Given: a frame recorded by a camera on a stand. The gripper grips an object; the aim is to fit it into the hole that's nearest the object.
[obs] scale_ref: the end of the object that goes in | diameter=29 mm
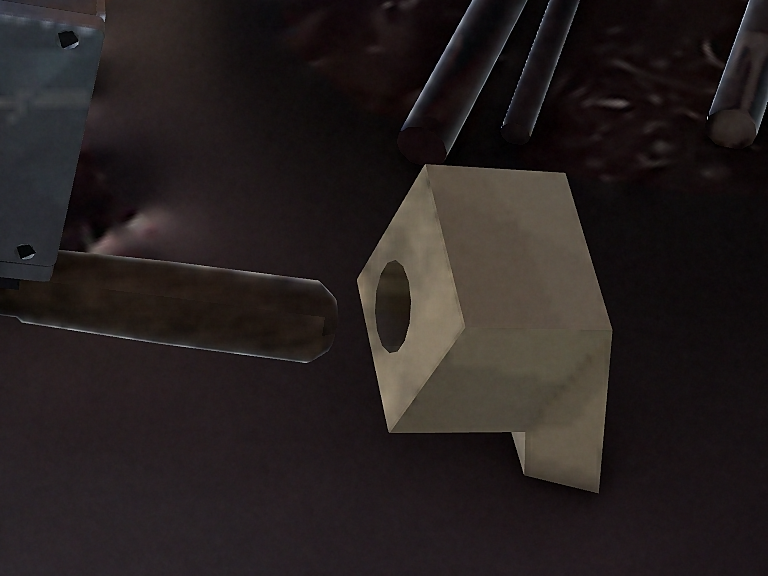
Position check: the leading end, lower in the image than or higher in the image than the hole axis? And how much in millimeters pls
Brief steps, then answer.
Leading end at (328, 323), hole at (392, 306)
Gap along the axis ≈ 19.5 mm
Pushed straight in, it lands at (380, 324)
Its miss has a component of 18.6 px toward the bottom of the picture
Scale that way ≈ 2.86 px/mm
Offset = 18.6 / 2.86 = 6.5 mm
Answer: Lower, 6.5 mm
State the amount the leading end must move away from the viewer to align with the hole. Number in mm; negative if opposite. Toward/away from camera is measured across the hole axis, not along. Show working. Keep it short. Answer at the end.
Leading end at (328, 323), hole at (392, 306)
Gap along the axis ≈ 19.5 mm
Pushed straight in, it lands at (380, 324)
Its miss has a component of 11.6 px away from the viewer
Scale that way ≈ 1.09 px/mm
Offset = 11.6 / 1.09 = 10.6 mm
Answer: -10.6
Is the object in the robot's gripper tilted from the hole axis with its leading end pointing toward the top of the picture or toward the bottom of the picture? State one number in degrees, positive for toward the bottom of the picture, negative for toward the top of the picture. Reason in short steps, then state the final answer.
Leading end at (328, 323)
50 mm back along its center line: (188, 305)
If it were straight, that would be at (189, 321)
The difference has a component of 15.5 px toward the top of the picture
At about 2.96 px/mm, that's 15.5 / 2.96 = 5.2 mm
Its back end leans asin(5.2 / 50) = 6° that way, so its leading end points toward the bottom of the picture
Answer: 6
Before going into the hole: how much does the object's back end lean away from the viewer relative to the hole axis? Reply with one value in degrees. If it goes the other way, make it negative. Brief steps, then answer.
If it were straight, the object would be seen about 70° from end-on
It's seen about 73° from end-on
Its back end leans 73 - 70 = 3° away from the viewer, so its leading end points toward the viewer
Answer: 3
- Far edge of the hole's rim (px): (374, 306)
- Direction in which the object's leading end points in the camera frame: [0.94, 0.13, 0.32]
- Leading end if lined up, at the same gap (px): (340, 305)
